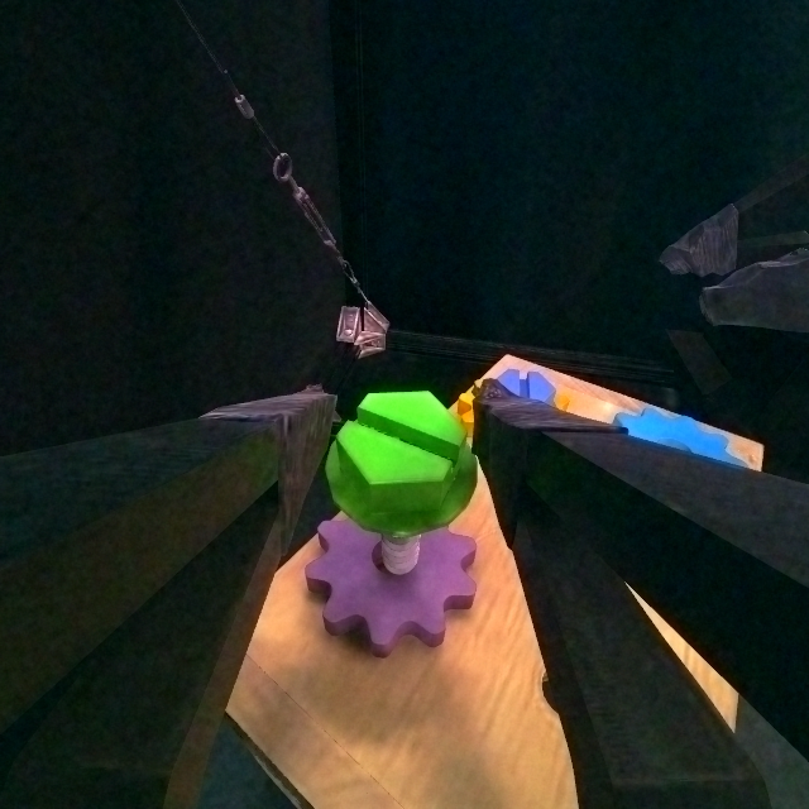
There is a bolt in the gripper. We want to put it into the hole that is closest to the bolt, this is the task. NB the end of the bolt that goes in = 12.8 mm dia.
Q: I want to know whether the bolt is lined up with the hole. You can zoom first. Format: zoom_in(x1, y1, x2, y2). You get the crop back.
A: zoom_in(280, 390, 500, 610)
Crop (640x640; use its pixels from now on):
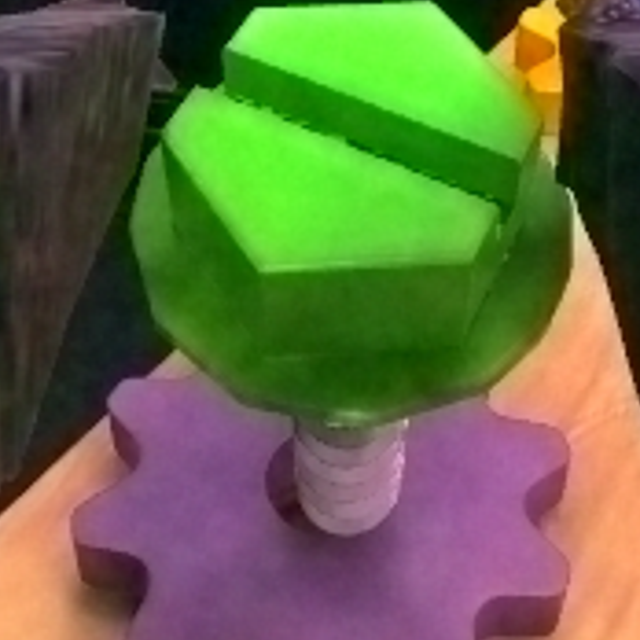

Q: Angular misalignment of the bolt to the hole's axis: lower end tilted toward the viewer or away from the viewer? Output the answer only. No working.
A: away

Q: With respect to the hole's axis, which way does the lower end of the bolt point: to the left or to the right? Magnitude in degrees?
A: 0 degrees

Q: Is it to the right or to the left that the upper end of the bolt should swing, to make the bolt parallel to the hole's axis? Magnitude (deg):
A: 0 degrees

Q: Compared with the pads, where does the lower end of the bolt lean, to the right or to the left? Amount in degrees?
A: right, 1 degree

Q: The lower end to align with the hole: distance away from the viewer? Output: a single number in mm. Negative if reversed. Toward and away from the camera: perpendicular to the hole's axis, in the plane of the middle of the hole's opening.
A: 3.1

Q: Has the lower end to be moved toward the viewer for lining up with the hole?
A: no

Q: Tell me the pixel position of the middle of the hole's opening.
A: [327, 478]

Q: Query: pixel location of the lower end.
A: [348, 485]

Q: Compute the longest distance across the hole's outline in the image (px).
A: 123 px

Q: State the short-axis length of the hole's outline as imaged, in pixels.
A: 108 px

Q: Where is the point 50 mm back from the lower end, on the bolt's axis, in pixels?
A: [352, 208]

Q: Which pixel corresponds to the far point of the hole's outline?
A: [328, 425]

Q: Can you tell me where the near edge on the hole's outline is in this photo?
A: [325, 535]

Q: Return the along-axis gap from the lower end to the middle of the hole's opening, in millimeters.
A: 3.5 mm

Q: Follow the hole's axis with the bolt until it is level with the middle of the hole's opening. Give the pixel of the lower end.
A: [347, 504]
